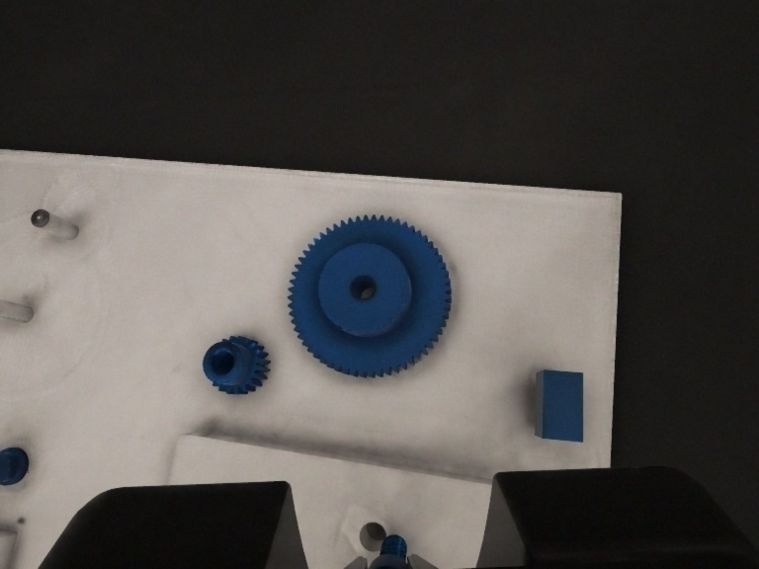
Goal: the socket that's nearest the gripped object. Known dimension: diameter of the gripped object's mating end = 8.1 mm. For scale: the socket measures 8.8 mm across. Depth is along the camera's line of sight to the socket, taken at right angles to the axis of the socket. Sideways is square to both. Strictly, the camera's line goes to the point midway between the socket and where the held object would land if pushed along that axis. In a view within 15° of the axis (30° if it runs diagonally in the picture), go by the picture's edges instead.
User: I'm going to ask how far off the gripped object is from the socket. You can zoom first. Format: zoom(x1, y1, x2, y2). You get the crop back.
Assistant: zoom(350, 459, 460, 569)
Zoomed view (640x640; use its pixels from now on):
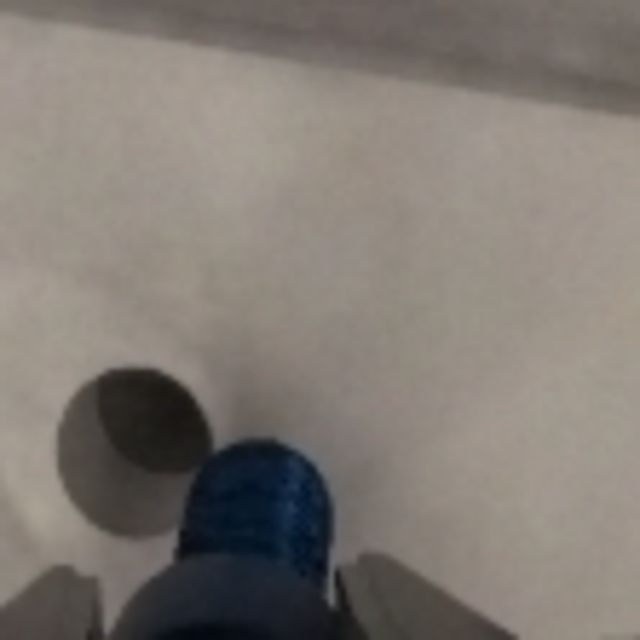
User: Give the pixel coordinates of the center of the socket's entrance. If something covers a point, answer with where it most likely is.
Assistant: (134, 452)
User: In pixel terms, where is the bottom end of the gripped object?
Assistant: (260, 511)
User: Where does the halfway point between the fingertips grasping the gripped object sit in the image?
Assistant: (207, 639)
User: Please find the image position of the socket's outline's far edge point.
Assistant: (96, 526)
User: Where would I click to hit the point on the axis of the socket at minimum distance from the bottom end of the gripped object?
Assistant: (125, 466)
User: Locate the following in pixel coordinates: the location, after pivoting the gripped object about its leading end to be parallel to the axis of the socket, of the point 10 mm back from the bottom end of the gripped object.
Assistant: (238, 562)
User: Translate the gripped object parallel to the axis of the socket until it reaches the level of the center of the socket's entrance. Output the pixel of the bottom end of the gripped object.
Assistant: (266, 496)
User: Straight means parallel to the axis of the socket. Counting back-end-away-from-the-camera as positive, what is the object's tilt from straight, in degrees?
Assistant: 5.7 degrees
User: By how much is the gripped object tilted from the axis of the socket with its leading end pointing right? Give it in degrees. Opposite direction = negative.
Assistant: -5.8
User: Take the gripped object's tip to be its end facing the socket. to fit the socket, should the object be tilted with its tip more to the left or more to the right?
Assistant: right
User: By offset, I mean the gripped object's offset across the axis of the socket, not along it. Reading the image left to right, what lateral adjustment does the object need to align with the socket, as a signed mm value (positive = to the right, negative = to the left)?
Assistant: -7.6 mm
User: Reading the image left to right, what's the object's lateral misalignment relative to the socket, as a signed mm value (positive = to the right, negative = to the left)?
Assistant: +7.6 mm
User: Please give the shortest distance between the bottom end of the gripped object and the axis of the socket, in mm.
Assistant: 7.8
